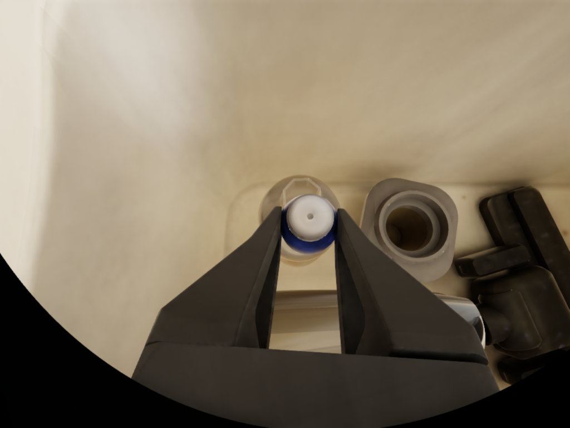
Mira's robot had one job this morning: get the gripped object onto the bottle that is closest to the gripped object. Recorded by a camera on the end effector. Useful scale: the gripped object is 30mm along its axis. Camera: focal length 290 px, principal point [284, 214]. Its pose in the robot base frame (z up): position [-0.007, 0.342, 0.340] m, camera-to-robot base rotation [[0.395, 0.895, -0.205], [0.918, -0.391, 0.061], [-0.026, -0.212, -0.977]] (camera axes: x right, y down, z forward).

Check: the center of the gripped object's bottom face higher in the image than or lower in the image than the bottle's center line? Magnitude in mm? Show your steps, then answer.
Bottom at [308, 227], bottle at [302, 196]
Gap along the axis ≈ 5.1 mm
Pushed straight on, it lands at [307, 228]
Its miss has a component of 32.6 px down in the image
Scale that way ≈ 1.92 px/mm
Offset = 32.6 / 1.92 = 17.0 mm
Final answer: 17.0 mm lower

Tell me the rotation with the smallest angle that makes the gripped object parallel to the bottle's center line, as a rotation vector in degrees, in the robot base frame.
[-2, -1, 0]

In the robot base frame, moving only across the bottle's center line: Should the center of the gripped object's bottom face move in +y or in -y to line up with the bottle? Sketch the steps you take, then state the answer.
Move right ≈ -2.6 mm, along [0.40, 0.92, 0.00]
Move down in the image ≈ -17.0 mm, along [0.92, -0.40, 0.00]
y: -2.6 × 0.92 + -17.0 × -0.4 = 4.4 mm
Final answer: +y

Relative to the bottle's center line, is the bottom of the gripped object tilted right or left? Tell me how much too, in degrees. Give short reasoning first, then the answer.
Bottom at [308, 227]
30 mm back along its center line: [310, 216]
If it were straight, that would be at [312, 214]
The difference has a component of 2.1 px left
At about 2.61 px/mm, that's 2.1 / 2.61 = 0.8 mm
Its top leans asin(0.8 / 30) = 2° that way, so its bottom points right
Final answer: 2 deg right

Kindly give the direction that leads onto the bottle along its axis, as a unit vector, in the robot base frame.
[0.00, 0.00, -1.00]

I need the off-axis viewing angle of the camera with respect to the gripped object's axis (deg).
8

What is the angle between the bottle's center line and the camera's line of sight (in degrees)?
16

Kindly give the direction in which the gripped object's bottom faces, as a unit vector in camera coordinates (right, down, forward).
[0.05, 0.18, 0.98]
